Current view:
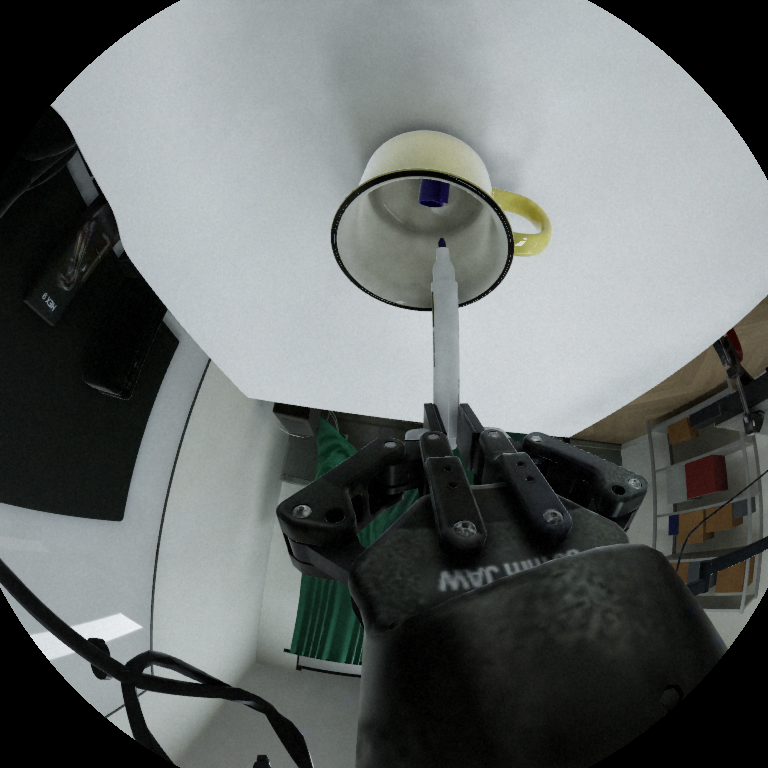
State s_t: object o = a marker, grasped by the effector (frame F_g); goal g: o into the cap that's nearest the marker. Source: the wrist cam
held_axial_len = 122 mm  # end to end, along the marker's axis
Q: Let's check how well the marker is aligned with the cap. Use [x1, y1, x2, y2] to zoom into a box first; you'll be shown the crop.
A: [390, 170, 510, 290]
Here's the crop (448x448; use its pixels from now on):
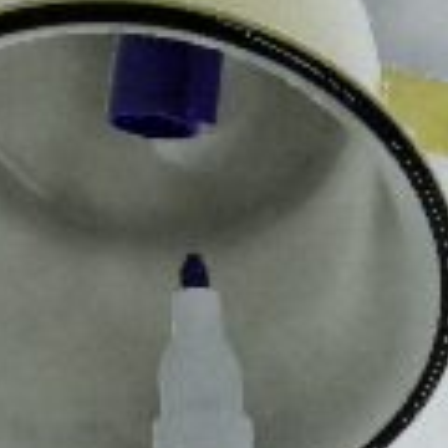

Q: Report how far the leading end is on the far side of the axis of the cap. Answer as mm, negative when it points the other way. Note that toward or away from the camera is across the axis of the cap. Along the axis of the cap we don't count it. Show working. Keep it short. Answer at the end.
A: Leading end at [192, 253], cap at [152, 126]
Gap along the axis ≈ 21.9 mm
Pushed straight in, it lands at [209, 126]
Its miss has a component of 9.2 px closer to the camera
Scale that way ≈ 1.74 px/mm
Offset = 9.2 / 1.74 = 5.3 mm
=> -5.3

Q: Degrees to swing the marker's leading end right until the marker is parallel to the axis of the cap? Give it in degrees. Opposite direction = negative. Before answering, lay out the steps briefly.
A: Leading end at [192, 253]
30 mm back along its center line: [202, 432]
If it were straight, that would be at [166, 436]
The difference has a component of 33.5 px right
At about 6.47 px/mm, that's 33.5 / 6.47 = 5.2 mm
Its tail end leans asin(5.2 / 30) = 10° that way, so its leading end points left
=> 10

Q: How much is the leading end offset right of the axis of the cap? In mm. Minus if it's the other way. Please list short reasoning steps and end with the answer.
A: Leading end at [192, 253], cap at [152, 126]
Gap along the axis ≈ 21.9 mm
Pushed straight in, it lands at [209, 126]
Its miss has a component of 56.6 px right
Scale that way ≈ 6.25 px/mm
Offset = 56.6 / 6.25 = 9.1 mm
=> 9.1

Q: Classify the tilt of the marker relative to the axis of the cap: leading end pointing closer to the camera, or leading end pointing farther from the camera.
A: farther
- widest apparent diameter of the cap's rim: 81 px
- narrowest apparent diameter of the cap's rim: 22 px
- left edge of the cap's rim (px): [111, 121]
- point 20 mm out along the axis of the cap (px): [136, 239]
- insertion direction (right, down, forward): [0.13, -0.94, -0.31]
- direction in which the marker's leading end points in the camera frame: [-0.01, -1.00, -0.06]
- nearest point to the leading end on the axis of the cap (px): [135, 250]
